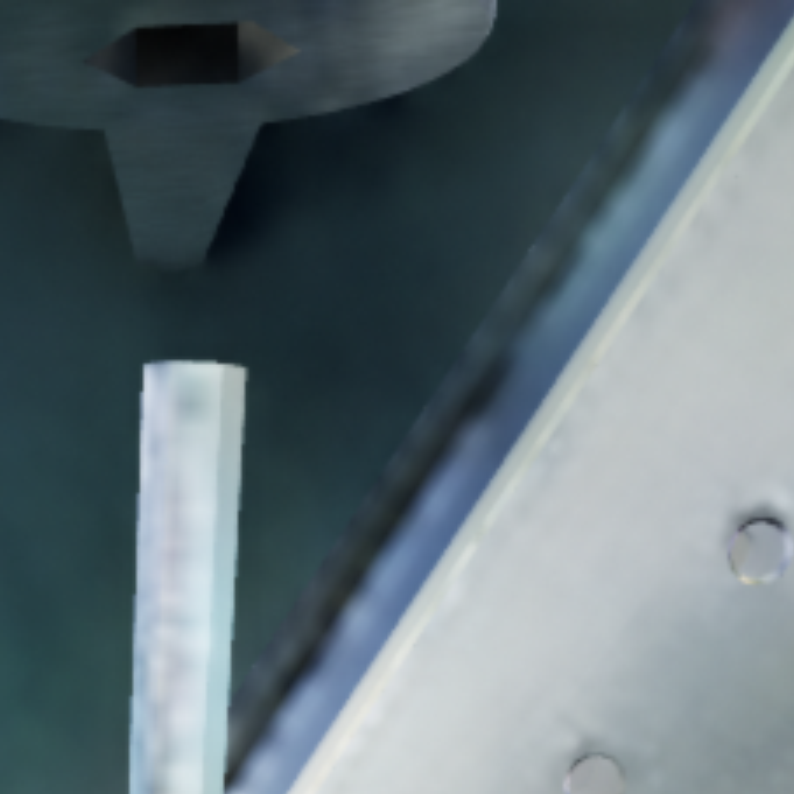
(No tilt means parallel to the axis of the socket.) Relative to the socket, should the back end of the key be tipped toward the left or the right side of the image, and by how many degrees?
Toward the right side, 4 degrees

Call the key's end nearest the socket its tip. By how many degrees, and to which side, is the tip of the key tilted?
4° to the right
